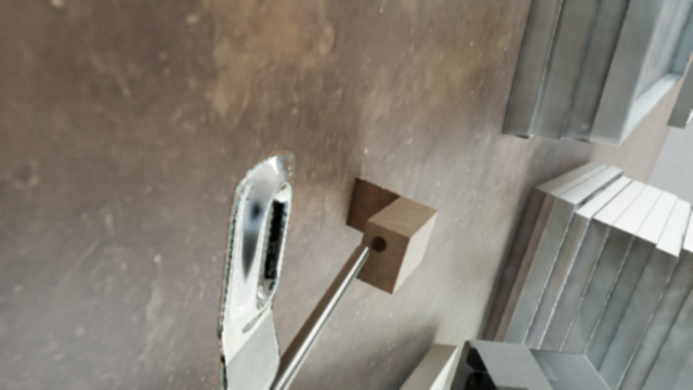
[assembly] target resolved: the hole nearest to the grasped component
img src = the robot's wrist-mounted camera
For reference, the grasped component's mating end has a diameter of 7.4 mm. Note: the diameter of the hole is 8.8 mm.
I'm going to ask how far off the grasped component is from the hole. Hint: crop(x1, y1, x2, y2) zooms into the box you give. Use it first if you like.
crop(310, 200, 420, 310)
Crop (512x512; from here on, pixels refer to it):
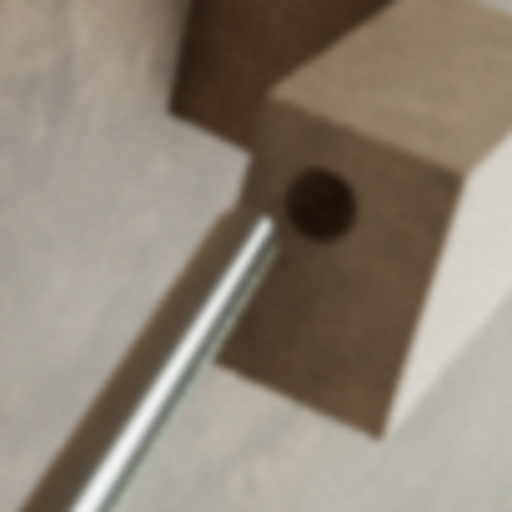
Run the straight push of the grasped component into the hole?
No. Swing the grasped component's back end 7° left and 4° up in the image, pivoting on its leading end. Shift the grasped component 2.3 mm right and 1.6 mm down in the image. Then slide it straight in.
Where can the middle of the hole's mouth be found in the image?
[320, 205]
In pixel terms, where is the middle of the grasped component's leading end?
[246, 234]
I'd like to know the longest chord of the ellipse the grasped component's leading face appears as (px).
69
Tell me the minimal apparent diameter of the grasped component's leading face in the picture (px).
60
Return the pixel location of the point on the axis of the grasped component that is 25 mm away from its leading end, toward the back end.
[181, 337]
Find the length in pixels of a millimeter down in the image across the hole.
8.4
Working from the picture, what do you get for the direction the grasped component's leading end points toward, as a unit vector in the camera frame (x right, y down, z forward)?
[0.29, -0.30, 0.91]
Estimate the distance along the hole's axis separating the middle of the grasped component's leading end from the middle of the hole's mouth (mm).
16.4
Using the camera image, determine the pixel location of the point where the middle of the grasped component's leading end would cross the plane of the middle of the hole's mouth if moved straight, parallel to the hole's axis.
[301, 189]
